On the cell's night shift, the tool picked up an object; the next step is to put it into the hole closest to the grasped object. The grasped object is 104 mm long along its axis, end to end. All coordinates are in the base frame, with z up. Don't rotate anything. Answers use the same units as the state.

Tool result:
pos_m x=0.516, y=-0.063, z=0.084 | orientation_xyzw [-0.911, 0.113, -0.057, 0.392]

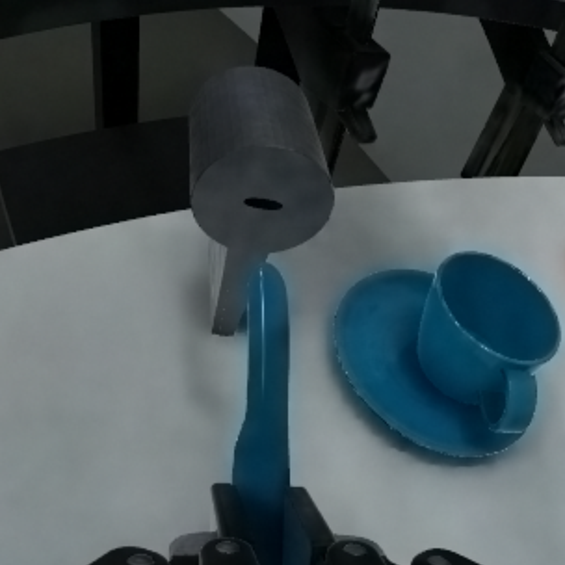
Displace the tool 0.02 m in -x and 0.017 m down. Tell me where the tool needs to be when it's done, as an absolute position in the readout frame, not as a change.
x=0.496, y=-0.063, z=0.067
